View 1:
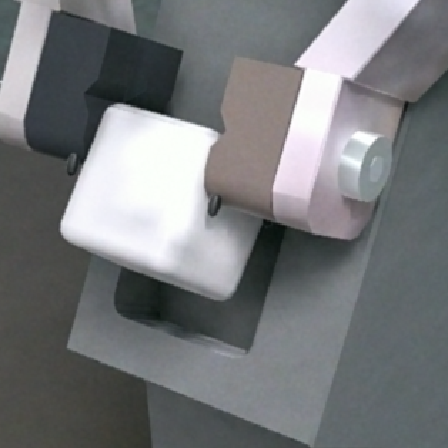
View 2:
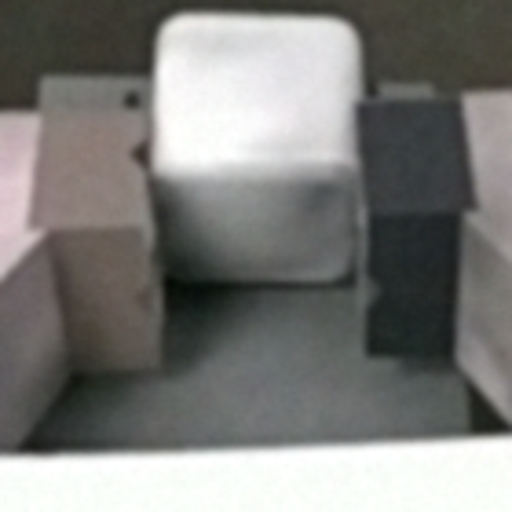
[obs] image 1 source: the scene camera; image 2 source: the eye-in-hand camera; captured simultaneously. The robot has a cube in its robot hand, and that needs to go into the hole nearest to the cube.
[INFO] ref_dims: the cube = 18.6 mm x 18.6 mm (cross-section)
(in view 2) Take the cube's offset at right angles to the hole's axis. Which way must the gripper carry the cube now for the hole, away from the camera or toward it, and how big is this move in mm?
Away from the camera, 4 mm.
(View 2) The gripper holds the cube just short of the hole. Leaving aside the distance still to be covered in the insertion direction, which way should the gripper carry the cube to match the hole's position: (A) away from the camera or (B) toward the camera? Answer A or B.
A
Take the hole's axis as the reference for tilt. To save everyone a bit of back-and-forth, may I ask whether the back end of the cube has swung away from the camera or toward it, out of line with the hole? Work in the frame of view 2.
Toward
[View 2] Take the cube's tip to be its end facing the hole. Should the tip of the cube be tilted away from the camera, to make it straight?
No
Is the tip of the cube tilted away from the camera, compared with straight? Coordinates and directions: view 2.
Yes
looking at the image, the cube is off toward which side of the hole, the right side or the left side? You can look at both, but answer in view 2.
the left side
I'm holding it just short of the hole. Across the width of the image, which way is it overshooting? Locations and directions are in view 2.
To the left.
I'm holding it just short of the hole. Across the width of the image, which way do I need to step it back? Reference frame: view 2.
To the right.
